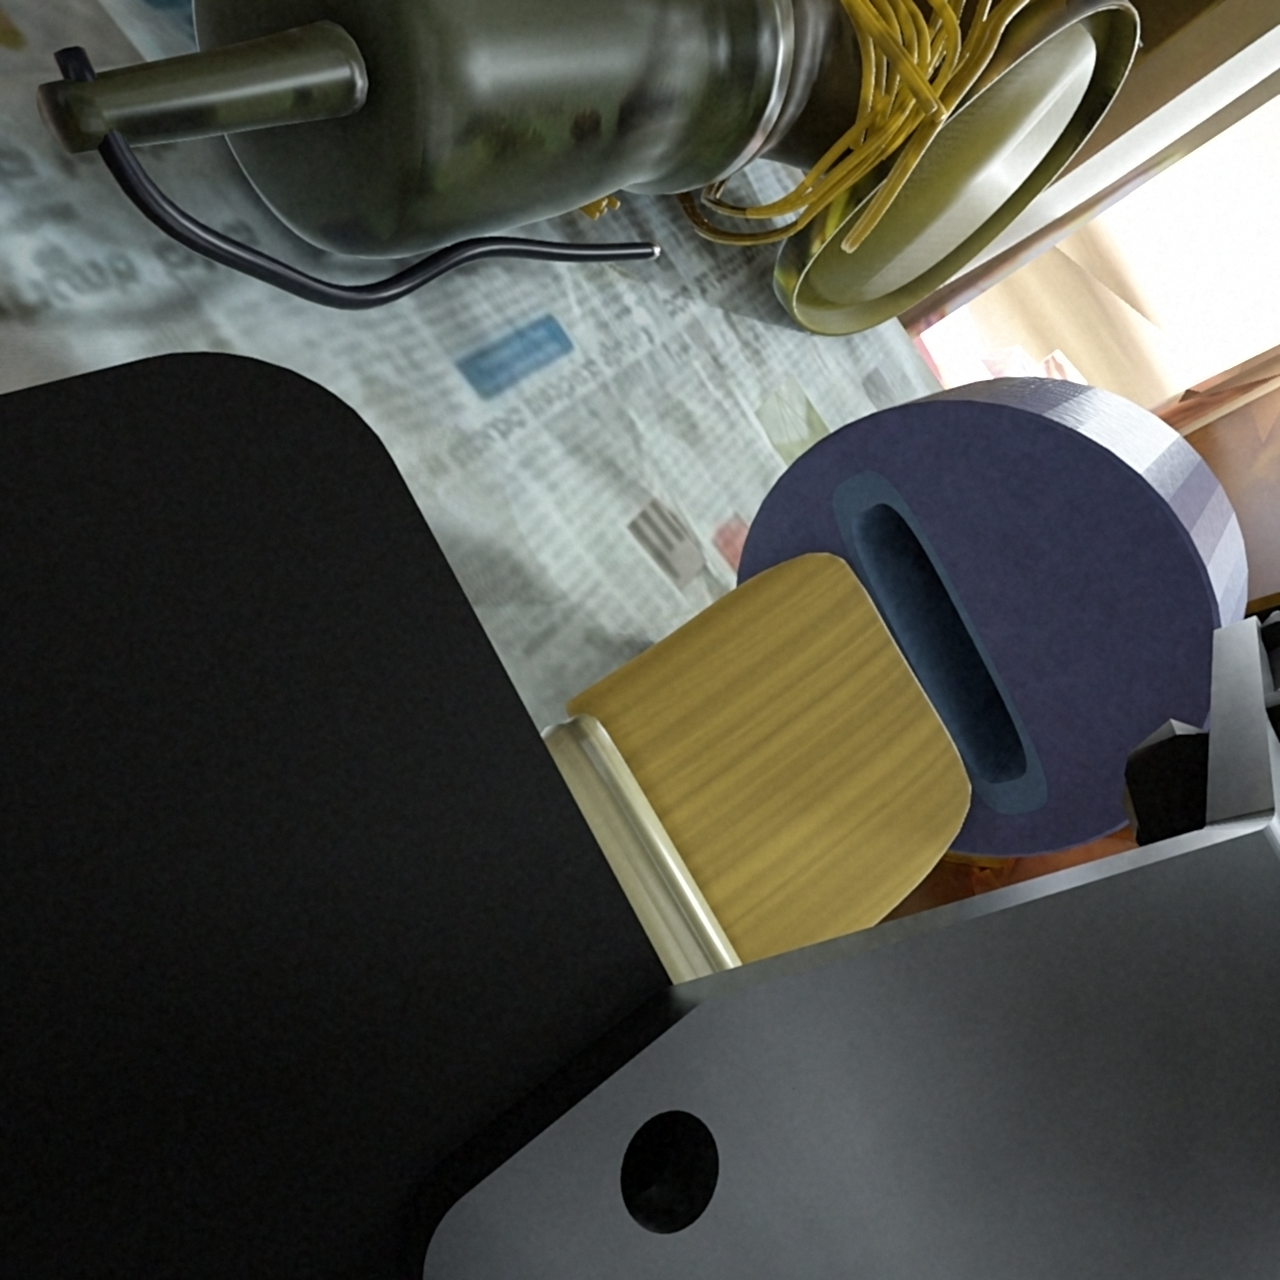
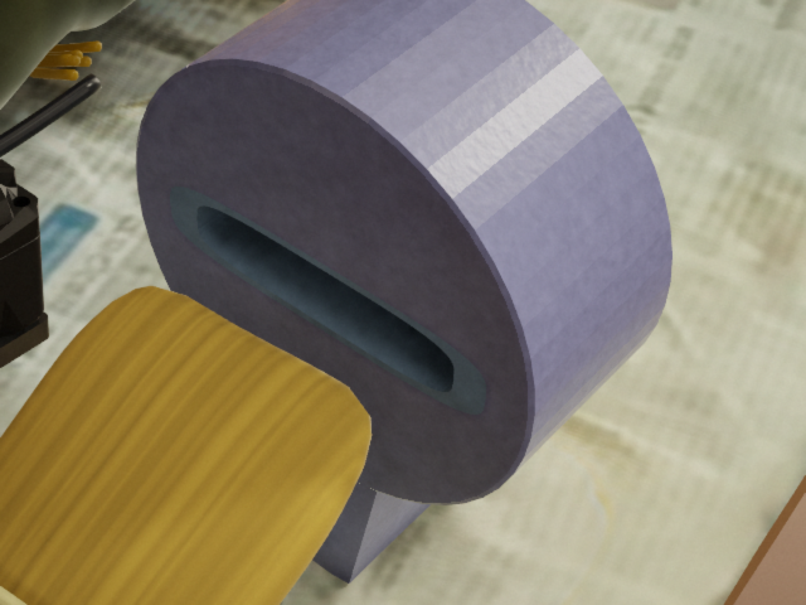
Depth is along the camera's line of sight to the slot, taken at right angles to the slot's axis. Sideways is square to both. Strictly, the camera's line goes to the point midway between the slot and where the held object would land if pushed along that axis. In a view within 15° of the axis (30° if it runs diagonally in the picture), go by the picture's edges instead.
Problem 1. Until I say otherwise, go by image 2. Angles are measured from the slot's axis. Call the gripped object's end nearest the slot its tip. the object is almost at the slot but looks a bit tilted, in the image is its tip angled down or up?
its tip is angled up.
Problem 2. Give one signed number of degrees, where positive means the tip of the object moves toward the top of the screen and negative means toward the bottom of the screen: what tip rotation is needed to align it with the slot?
-14
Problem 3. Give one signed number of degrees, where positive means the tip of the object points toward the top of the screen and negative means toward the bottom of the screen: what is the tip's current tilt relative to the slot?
14
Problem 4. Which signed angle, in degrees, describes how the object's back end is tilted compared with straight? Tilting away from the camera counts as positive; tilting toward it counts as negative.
+16°
